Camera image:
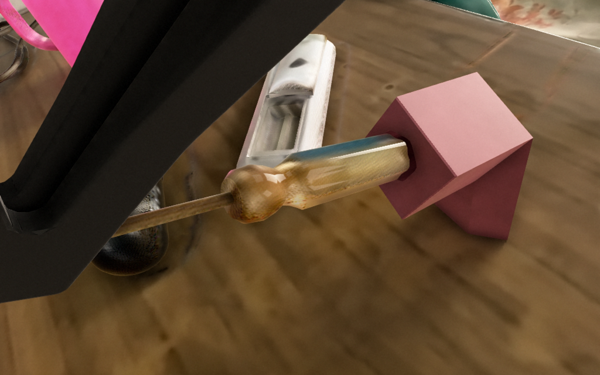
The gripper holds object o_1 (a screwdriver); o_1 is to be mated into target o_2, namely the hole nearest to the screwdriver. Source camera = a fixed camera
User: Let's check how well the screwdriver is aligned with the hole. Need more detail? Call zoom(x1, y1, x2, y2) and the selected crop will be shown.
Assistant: zoom(240, 70, 470, 300)
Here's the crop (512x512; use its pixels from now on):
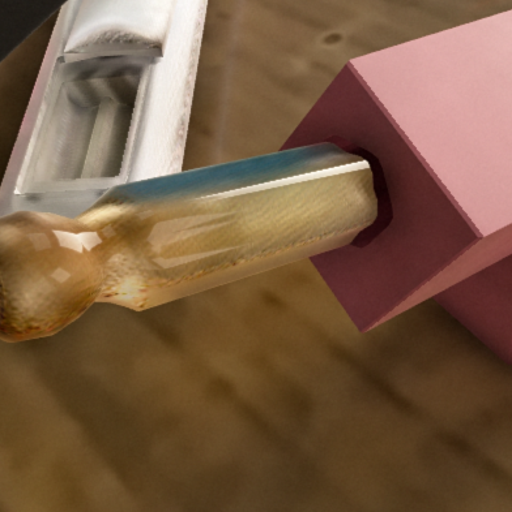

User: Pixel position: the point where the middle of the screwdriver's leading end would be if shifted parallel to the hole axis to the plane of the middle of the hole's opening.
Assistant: x=356, y=187

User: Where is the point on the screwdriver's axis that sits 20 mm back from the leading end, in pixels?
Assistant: x=243, y=218

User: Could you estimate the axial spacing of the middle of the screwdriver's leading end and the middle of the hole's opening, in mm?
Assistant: 1.5

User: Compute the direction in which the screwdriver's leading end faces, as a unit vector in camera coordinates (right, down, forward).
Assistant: [0.77, -0.21, 0.60]

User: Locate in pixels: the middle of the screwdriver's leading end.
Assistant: x=349, y=190

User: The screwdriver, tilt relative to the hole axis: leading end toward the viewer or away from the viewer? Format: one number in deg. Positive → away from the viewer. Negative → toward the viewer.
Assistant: 7

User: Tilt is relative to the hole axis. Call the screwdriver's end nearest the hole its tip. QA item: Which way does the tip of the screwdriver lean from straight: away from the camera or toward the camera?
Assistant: The tip leans 7° away from the camera.

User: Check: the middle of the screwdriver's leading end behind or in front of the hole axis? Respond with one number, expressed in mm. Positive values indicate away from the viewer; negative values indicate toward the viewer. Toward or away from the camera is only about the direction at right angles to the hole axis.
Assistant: -2.1

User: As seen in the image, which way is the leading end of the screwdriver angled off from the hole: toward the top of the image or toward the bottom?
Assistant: bottom

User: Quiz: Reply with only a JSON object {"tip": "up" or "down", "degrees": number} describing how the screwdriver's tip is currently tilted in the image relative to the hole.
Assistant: {"tip": "down", "degrees": 5}

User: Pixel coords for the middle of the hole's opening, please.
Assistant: x=346, y=192

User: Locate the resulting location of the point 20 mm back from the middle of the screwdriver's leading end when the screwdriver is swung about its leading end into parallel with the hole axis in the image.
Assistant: x=236, y=237
